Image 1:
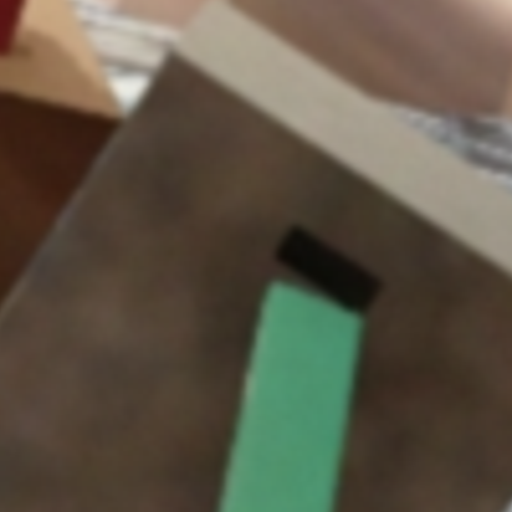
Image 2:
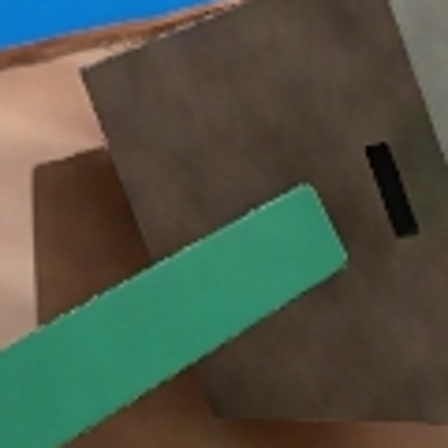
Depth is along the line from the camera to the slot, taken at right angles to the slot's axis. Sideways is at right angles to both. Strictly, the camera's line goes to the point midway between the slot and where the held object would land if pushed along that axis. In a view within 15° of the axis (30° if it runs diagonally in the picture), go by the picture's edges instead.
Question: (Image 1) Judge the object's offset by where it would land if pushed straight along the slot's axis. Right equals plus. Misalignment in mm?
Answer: -0.9 mm
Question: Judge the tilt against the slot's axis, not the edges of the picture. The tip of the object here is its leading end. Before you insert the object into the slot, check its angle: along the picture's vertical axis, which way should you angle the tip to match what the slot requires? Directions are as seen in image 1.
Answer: Down
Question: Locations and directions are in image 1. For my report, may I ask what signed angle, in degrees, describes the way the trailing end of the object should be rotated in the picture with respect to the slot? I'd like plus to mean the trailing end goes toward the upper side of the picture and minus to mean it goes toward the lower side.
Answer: +11°
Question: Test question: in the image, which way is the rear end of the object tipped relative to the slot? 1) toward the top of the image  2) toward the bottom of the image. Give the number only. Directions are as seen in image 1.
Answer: 2
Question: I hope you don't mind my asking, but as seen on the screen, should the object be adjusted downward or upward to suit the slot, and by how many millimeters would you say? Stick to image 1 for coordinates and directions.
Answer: Upward, 2.3 mm
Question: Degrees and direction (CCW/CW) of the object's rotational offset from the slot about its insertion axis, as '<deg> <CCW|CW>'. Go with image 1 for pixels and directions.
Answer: 11 CCW
